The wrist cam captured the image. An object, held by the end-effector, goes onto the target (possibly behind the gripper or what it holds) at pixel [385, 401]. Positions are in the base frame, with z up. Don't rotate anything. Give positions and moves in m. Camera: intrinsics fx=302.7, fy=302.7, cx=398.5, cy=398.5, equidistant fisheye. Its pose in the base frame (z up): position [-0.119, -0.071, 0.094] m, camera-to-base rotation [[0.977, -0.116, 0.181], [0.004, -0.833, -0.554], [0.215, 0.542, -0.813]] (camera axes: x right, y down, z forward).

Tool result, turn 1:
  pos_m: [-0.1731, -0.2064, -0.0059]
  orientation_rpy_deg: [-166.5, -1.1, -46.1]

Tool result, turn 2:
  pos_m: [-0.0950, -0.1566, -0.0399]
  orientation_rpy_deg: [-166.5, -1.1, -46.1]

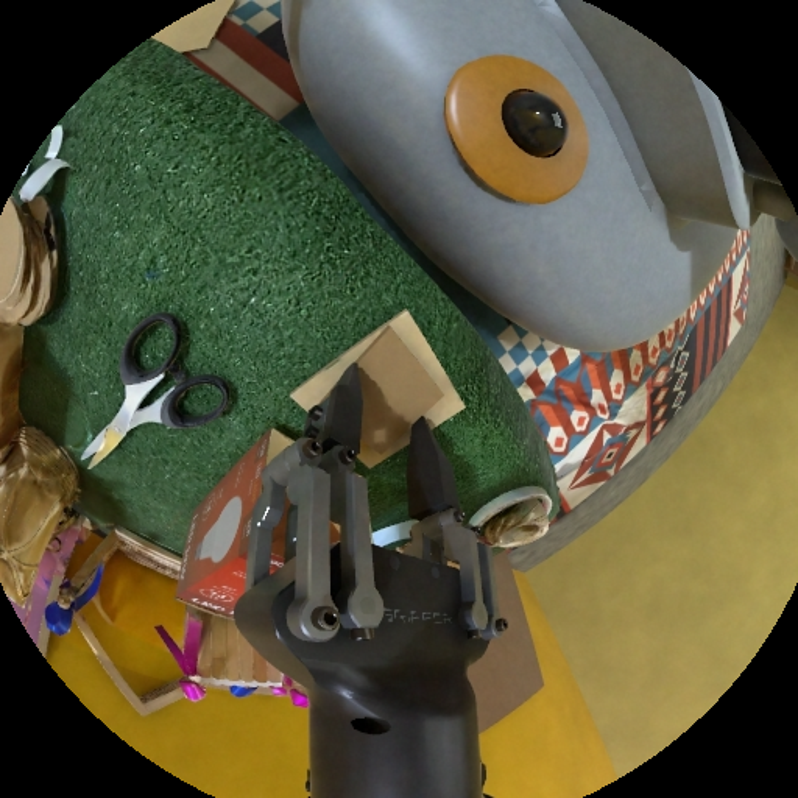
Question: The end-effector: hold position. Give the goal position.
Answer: [-0.0950, -0.1566, -0.0399]

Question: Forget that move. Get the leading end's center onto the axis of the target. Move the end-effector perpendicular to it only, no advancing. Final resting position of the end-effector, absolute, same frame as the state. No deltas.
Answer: [-0.0938, -0.1622, -0.0399]

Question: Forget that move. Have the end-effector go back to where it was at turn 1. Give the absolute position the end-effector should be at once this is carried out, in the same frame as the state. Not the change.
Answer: [-0.1731, -0.2064, -0.0059]
